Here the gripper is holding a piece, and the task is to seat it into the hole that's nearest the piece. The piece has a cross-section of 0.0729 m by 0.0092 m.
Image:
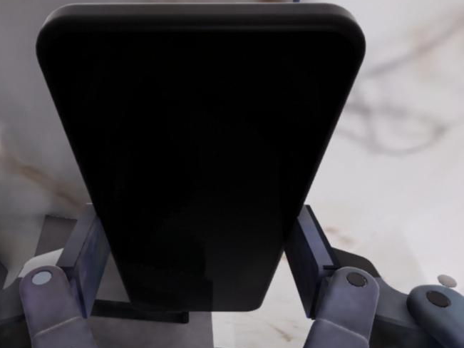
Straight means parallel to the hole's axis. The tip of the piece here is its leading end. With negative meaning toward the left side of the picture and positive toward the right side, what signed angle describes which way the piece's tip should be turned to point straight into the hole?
-20.4°
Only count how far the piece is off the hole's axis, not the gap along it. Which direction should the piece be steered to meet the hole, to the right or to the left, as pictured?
It should be steered to the left.
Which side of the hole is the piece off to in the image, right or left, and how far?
Right, 32.1 mm
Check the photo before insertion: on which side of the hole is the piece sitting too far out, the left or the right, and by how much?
The right, 32.1 mm
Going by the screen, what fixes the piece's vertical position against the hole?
Bring it higher
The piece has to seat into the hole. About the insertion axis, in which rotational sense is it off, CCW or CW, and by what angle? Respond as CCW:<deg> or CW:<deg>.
CW:2.1
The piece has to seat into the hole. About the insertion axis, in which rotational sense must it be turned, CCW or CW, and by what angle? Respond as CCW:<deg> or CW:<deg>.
CCW:2.1
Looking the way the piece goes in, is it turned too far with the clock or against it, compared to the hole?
With it
